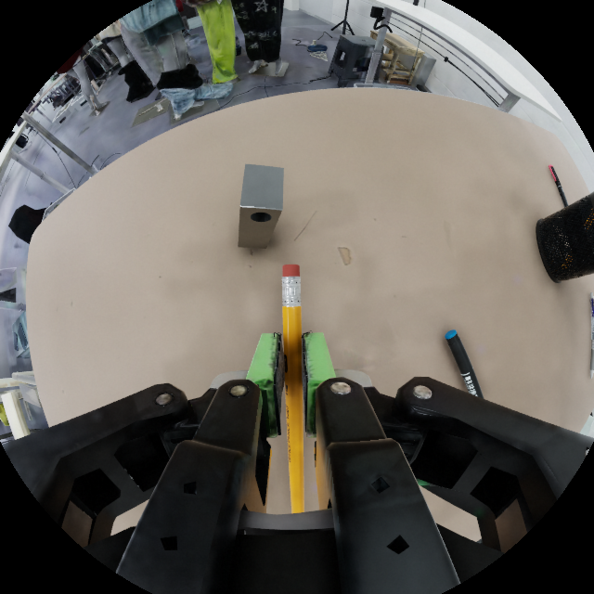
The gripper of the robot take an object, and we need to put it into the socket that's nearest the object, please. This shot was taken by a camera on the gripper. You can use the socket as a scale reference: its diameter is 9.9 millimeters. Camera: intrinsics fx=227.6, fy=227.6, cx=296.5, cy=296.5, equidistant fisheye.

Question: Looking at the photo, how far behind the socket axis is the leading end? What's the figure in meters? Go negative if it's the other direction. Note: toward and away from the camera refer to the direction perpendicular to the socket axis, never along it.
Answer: -0.007

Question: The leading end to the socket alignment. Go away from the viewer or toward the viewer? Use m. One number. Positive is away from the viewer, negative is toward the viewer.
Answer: 0.007

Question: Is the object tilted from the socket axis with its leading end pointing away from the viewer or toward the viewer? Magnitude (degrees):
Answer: Toward, 9°

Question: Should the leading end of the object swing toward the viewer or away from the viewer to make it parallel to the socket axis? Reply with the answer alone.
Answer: Away

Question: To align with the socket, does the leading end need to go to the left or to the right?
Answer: Left

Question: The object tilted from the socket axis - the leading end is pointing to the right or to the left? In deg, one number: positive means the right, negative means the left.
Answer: -2

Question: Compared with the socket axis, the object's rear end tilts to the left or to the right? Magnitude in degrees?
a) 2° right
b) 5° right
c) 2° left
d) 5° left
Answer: a

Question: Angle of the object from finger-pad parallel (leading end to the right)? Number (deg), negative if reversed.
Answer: 0

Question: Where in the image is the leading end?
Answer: [290, 265]

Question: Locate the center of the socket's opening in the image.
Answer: [260, 217]

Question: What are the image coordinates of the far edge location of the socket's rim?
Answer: [261, 221]

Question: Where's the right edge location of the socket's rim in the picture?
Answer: [271, 217]

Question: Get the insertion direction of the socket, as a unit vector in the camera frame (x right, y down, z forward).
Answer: [0.00, -0.99, 0.13]

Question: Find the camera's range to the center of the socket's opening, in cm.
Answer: 10.8 cm

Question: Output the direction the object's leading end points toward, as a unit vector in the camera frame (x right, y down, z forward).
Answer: [-0.02, -1.00, -0.03]

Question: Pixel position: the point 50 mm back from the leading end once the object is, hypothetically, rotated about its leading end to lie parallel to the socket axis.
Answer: [291, 389]

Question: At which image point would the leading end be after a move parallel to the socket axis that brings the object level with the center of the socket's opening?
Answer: [291, 210]
